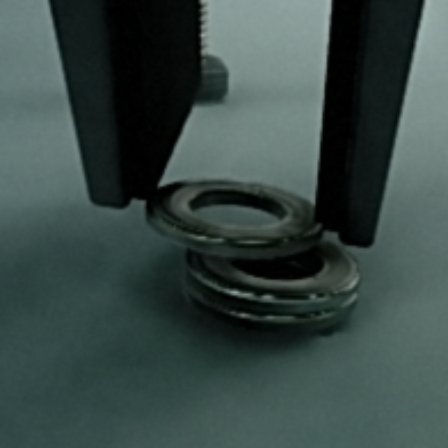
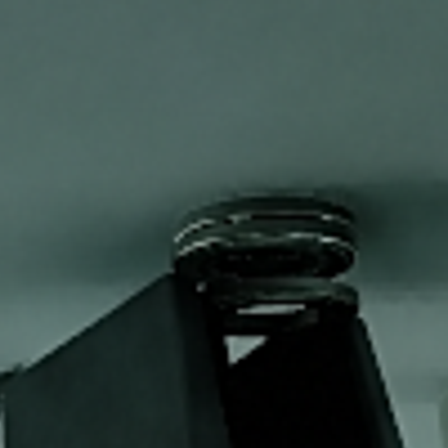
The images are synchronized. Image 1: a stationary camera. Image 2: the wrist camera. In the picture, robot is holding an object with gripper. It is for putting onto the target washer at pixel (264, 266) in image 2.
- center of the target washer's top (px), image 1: [276, 258]
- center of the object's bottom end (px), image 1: [237, 223]
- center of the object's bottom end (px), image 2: [270, 300]
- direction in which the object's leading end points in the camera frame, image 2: [-0.06, -0.94, 0.32]
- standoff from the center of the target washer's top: 0.0021 m
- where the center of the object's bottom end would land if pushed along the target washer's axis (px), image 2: [270, 282]
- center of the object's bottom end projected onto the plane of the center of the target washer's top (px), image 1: [236, 239]
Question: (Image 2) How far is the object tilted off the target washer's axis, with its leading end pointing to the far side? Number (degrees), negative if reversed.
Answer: 0
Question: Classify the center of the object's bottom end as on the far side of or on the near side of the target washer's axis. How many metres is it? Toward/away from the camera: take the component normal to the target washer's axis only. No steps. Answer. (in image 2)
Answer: far side, 0.0063 m
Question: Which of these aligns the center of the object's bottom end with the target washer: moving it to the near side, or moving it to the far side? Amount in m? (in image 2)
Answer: near side, 0.0063 m
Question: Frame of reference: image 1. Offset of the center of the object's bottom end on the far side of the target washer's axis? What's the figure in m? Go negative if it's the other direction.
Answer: 0.0045
